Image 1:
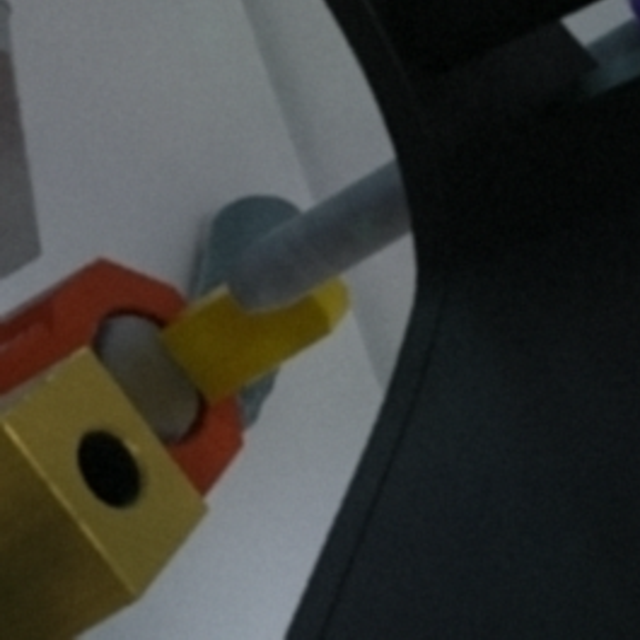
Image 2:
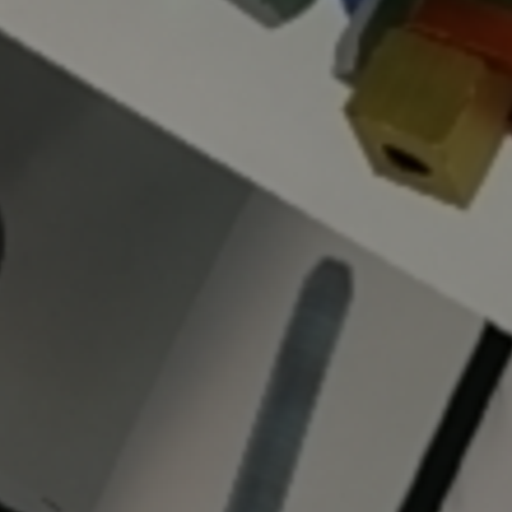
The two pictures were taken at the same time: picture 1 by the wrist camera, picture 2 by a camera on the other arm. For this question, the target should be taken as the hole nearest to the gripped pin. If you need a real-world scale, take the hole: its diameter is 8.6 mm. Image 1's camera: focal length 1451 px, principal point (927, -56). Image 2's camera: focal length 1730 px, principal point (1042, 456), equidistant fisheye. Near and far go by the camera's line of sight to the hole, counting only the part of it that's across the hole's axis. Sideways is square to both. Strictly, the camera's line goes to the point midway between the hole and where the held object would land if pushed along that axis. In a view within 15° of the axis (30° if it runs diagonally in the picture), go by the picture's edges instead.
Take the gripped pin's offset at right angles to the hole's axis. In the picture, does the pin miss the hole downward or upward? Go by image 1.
It misses upward in the picture.
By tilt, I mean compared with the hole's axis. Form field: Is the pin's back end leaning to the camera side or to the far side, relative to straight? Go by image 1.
The back end leans 7.3° to the far side.
